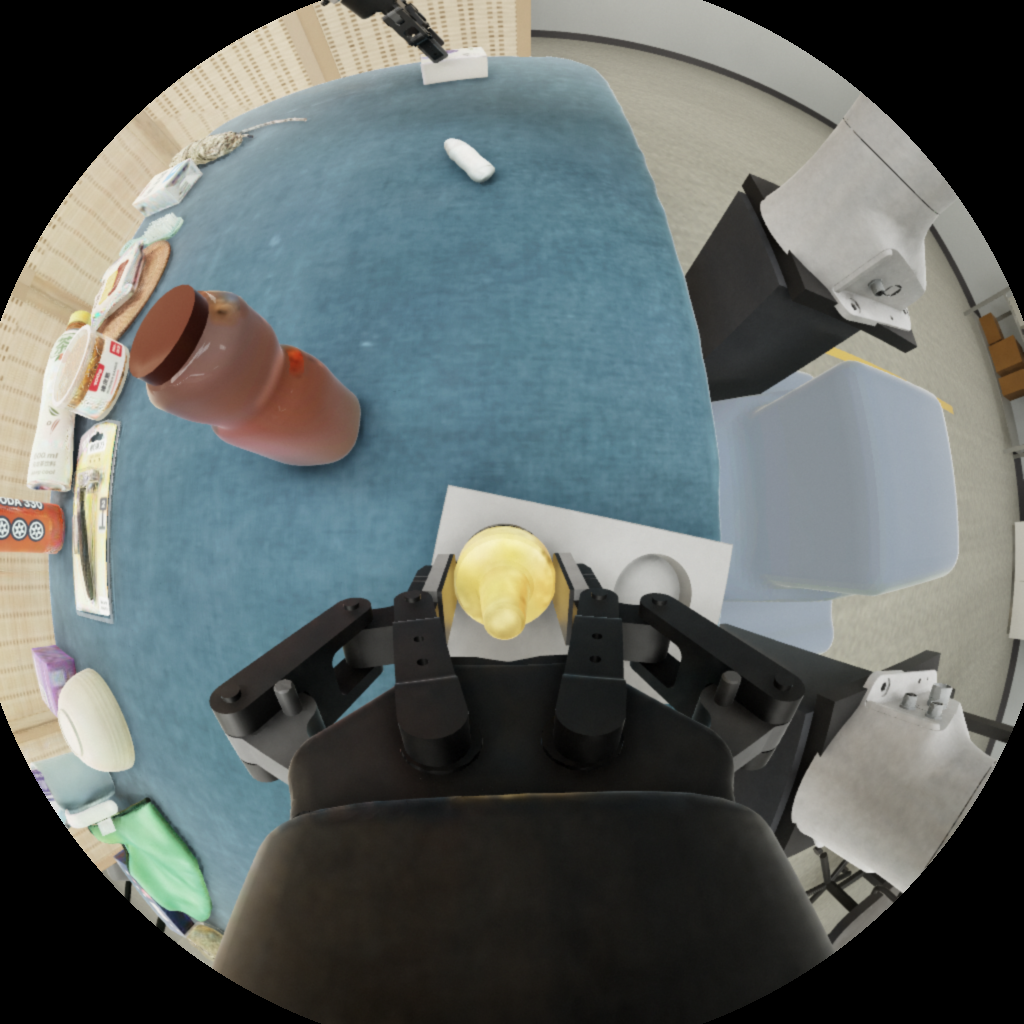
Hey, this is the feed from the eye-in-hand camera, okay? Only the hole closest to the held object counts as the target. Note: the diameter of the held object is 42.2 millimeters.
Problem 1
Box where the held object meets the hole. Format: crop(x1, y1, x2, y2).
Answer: crop(400, 490, 560, 650)
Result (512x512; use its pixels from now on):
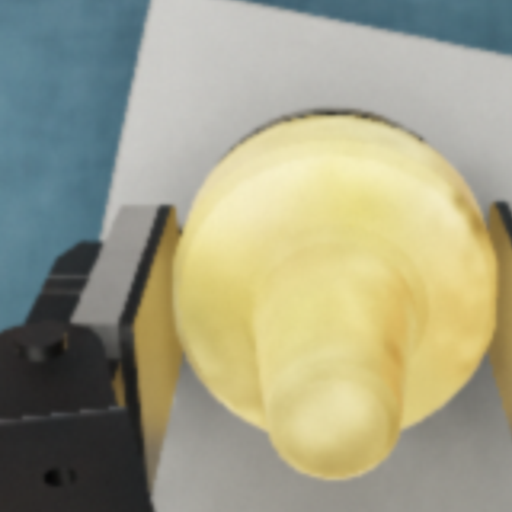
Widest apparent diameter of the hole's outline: 296 px
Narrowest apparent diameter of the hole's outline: 292 px

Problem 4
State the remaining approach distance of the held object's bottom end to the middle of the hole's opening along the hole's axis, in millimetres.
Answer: Unclear from nearly end-on: roughly 2 to 21 mm. A side view would help.
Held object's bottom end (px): (334, 263)
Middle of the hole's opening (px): (332, 256)
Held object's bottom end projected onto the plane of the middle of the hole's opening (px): (335, 257)

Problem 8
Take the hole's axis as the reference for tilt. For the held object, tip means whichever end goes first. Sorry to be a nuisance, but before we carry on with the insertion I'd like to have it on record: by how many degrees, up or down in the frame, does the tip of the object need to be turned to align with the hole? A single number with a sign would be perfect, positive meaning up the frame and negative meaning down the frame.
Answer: -15°

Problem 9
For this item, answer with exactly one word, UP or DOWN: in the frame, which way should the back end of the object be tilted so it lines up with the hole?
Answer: UP
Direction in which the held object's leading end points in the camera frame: [-0.02, -0.18, 0.98]

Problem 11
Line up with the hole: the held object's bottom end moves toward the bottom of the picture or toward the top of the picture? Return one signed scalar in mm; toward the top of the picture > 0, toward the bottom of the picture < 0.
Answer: 0.1

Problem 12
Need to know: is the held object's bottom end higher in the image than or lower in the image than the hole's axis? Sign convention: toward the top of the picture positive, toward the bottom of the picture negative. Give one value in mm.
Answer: -0.1
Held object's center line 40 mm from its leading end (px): (336, 391)
